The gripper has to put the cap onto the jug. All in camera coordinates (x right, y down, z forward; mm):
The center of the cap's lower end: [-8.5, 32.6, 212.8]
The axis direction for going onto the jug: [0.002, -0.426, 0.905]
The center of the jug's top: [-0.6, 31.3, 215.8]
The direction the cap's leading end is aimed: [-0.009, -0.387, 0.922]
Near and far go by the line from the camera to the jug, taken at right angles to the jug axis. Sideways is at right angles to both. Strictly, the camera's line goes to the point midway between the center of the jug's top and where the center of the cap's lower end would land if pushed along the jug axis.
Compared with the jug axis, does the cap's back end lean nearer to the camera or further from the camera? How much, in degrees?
2.5° nearer
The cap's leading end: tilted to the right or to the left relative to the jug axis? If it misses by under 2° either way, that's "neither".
neither
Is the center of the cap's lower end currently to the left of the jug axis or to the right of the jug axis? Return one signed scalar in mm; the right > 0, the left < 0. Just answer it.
-8
